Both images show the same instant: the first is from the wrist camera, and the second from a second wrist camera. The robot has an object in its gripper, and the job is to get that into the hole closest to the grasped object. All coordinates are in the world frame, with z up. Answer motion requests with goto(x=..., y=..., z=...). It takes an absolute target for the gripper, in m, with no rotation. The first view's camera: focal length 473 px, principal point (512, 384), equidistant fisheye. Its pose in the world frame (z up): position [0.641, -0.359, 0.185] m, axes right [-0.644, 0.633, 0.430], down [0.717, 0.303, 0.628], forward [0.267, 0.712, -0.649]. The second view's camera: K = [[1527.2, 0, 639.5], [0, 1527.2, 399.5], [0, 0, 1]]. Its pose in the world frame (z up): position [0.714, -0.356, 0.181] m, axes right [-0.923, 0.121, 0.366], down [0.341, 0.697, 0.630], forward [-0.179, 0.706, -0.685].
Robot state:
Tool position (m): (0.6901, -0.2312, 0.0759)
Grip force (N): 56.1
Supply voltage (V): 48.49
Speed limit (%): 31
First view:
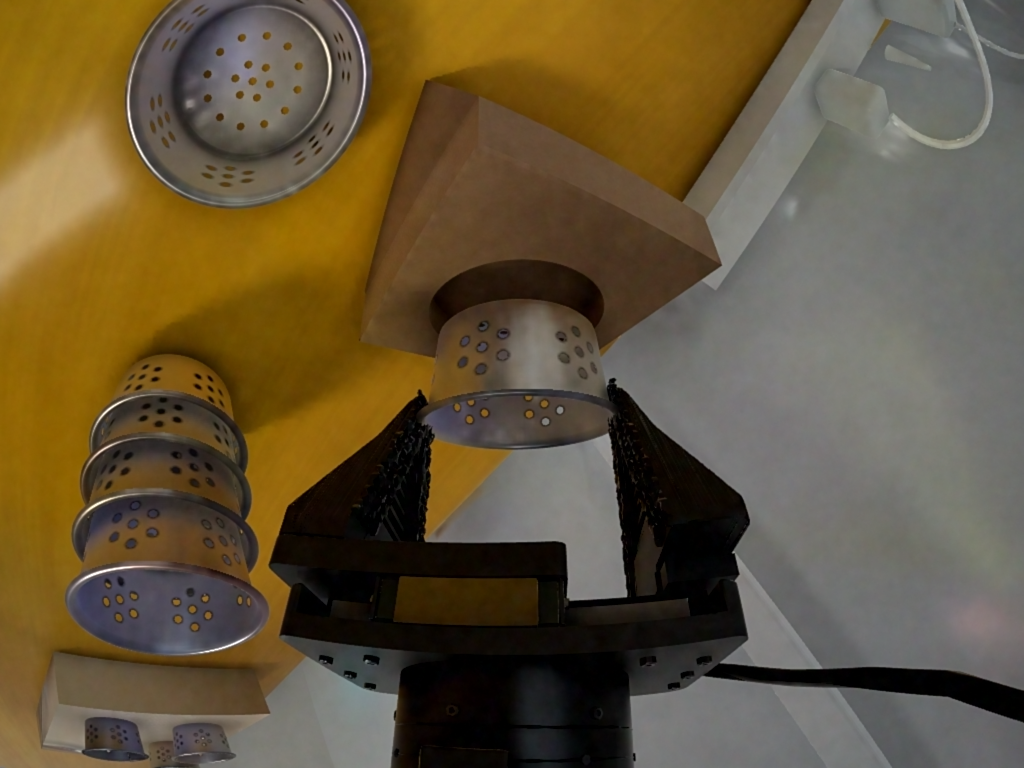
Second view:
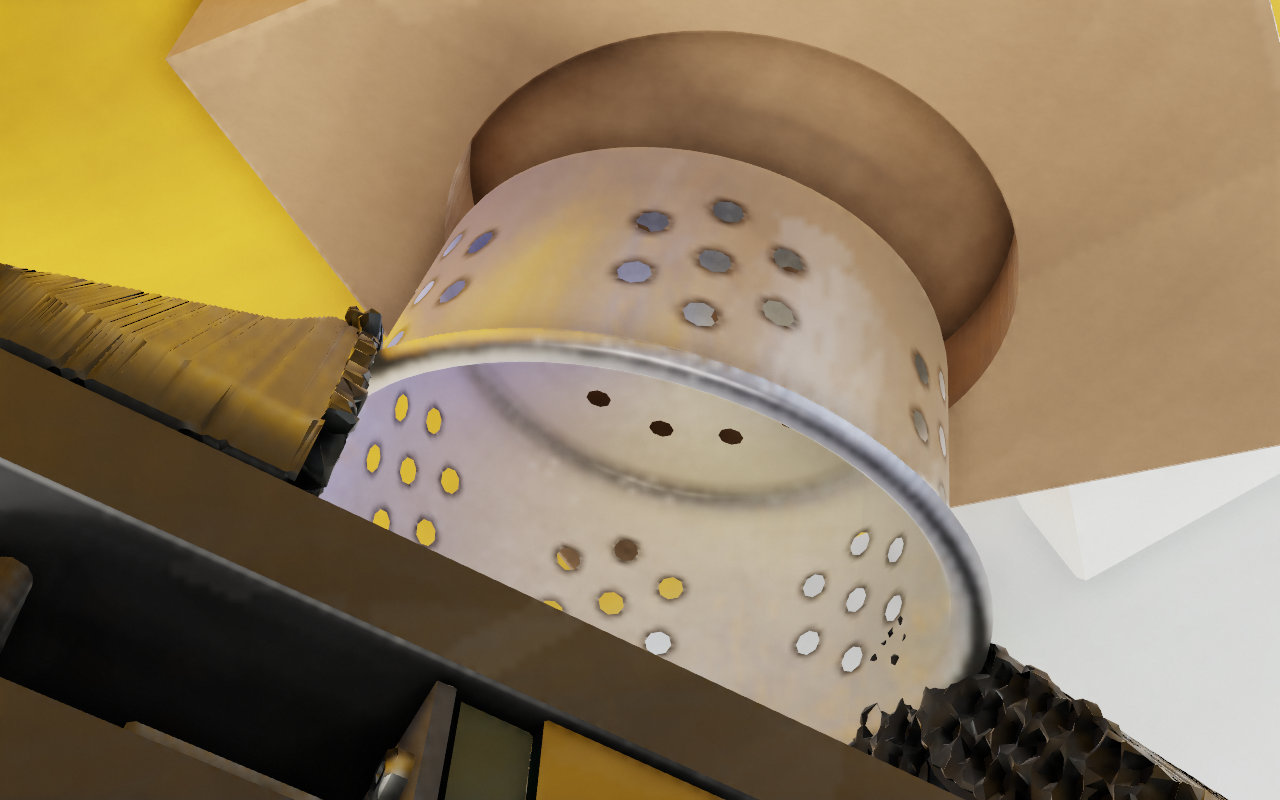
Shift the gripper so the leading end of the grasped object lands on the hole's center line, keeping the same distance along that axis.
goto(x=0.6866, y=-0.2360, z=0.0780)
